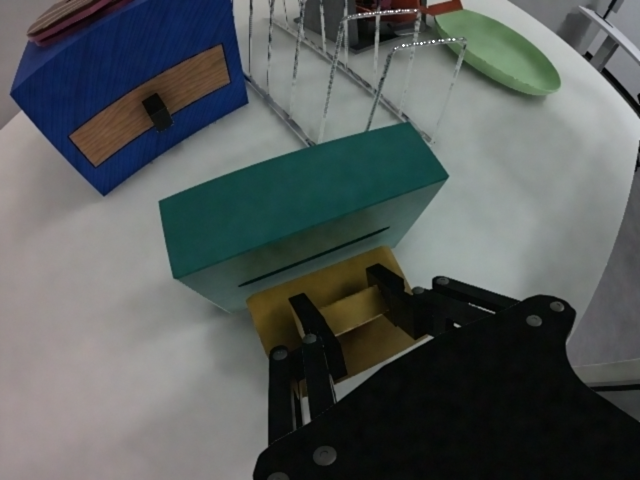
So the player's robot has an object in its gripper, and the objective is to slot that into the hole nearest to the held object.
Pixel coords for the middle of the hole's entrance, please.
[317, 255]
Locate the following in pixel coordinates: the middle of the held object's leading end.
[320, 270]
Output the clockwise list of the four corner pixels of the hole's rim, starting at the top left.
[237, 285], [391, 225], [388, 229], [239, 287]
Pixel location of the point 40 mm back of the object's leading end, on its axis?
[358, 353]
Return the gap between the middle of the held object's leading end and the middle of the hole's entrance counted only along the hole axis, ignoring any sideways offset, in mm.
4 mm
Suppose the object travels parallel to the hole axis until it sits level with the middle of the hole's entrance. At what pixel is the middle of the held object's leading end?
[316, 261]
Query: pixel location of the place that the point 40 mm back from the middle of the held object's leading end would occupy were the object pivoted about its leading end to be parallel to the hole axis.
[358, 353]
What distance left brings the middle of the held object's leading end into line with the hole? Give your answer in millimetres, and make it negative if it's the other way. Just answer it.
-1
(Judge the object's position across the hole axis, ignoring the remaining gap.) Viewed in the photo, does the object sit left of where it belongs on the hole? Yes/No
Yes
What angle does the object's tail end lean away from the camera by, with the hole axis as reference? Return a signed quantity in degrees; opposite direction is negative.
-1
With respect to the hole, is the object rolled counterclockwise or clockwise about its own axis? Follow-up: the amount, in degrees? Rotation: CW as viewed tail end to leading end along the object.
Clockwise, 4°
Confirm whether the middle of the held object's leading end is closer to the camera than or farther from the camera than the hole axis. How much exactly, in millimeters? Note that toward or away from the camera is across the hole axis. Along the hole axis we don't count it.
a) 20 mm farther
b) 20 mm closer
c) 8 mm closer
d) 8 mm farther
d
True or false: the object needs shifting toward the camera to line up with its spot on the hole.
True
